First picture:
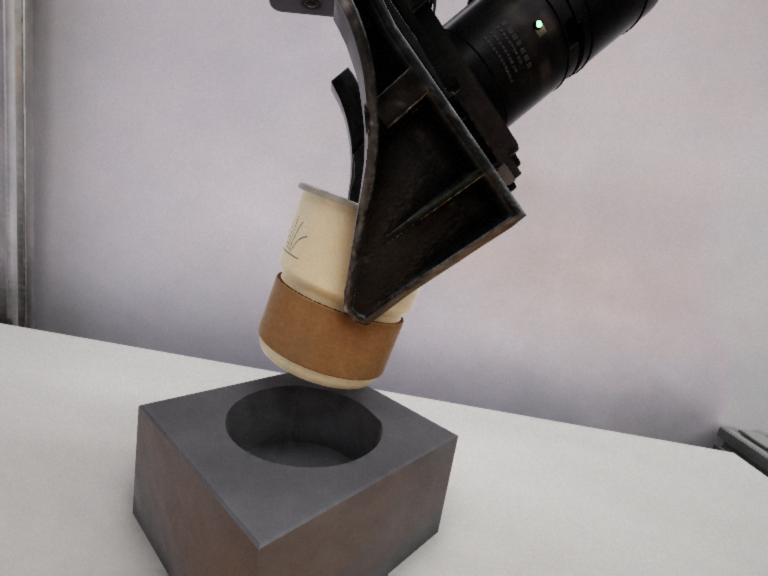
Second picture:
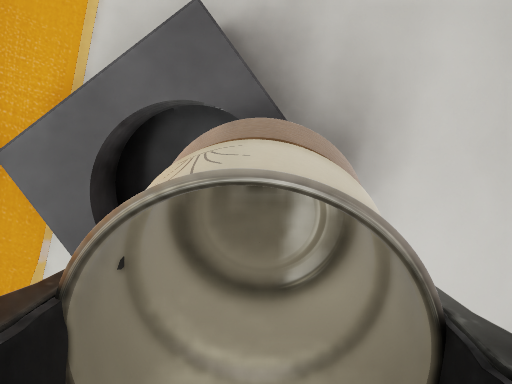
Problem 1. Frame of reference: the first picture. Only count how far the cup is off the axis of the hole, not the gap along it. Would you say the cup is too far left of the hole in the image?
No
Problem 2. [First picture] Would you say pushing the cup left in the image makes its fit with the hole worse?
No
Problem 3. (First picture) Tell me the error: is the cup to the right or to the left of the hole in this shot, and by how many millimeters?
To the right, 1.1 millimeters
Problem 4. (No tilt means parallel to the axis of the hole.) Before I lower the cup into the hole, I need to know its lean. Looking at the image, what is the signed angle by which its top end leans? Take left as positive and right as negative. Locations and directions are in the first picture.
-12°
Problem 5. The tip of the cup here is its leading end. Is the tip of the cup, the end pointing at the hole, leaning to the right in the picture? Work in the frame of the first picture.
No
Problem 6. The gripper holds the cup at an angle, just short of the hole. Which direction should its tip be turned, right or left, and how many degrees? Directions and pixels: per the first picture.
Right, 12 degrees
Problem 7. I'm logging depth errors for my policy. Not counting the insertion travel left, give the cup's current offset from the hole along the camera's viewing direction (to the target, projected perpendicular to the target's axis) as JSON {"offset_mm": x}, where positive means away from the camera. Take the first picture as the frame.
{"offset_mm": 31.0}
